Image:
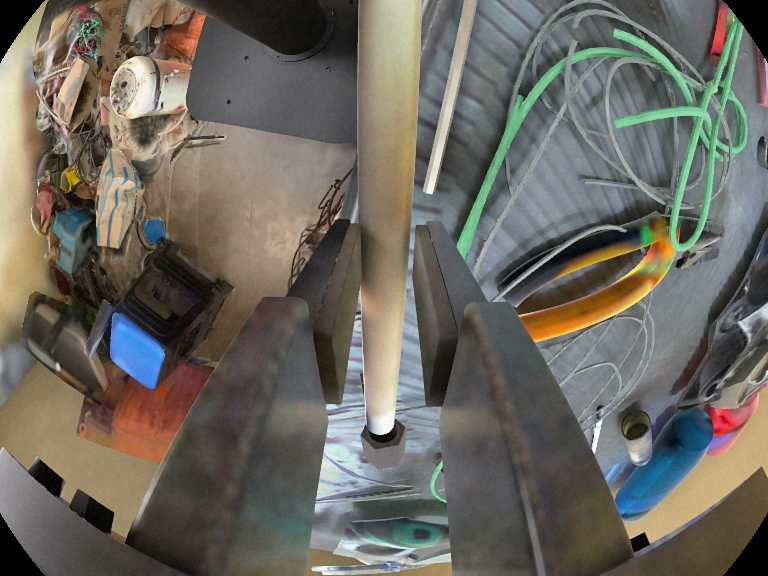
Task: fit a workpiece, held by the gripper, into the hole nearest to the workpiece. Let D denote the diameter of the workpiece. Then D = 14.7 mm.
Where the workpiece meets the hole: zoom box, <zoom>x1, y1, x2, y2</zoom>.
<zoom>300, 320, 460, 480</zoom>
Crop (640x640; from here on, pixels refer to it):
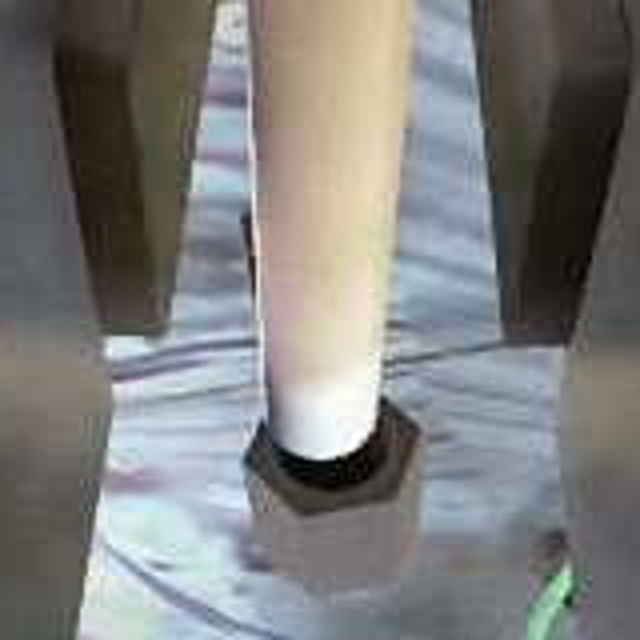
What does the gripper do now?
Swing the workpiece's back end 3 deg left and 6 deg to the far side, pivoting on its leading end. Shift the workpiece 1 mm right and 2 mm to the far side. Then push it straight in.
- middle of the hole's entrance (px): [332, 444]
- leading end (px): [320, 412]
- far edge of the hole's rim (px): [327, 399]
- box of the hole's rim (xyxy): [276, 400, 388, 491]
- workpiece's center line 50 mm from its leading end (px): [325, 176]
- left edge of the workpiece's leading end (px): [263, 415]
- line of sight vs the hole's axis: 33 deg
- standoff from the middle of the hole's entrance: 11 mm
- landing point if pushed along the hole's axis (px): [324, 457]
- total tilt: 7 deg
